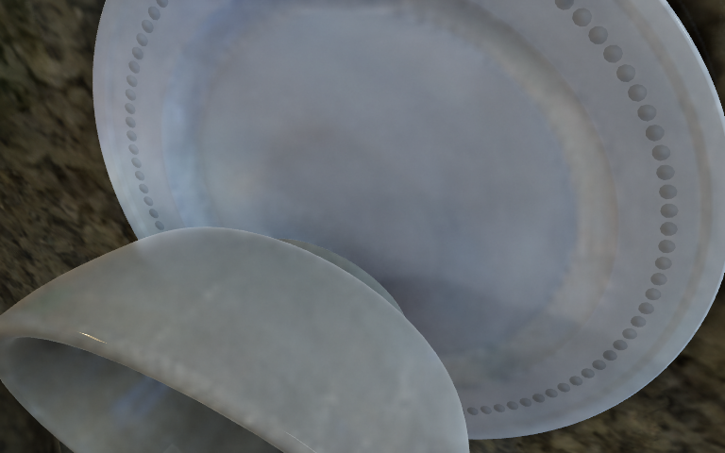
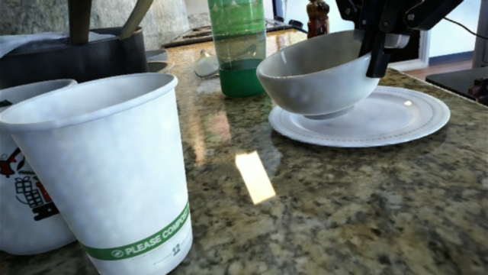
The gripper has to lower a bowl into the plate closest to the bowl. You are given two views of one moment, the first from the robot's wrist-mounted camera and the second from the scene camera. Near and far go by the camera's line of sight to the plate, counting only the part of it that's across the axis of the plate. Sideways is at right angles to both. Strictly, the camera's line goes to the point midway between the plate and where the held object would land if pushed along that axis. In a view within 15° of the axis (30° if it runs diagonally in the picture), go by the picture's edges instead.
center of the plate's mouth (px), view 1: (373, 219)
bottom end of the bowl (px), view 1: (321, 307)
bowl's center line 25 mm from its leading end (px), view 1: (282, 372)
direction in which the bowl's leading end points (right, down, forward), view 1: [0.41, -0.66, 0.63]
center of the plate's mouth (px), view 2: (355, 109)
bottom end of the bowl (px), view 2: (328, 106)
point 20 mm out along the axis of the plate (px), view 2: (355, 92)
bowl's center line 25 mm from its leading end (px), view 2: (324, 85)
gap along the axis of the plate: 11 mm
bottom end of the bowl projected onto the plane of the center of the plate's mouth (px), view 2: (328, 116)
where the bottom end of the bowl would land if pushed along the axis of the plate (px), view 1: (335, 286)

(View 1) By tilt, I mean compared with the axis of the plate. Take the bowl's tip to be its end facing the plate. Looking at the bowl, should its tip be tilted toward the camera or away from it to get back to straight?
away

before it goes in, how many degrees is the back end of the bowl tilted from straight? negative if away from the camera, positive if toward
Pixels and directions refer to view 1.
-10°

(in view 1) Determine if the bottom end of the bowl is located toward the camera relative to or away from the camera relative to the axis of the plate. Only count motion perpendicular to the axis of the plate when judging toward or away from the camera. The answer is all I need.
away

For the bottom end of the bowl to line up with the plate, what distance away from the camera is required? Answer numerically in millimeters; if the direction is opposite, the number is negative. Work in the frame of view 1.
-33

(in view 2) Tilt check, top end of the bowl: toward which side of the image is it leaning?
Left

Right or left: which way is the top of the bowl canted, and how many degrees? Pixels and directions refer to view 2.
Left, 8 degrees
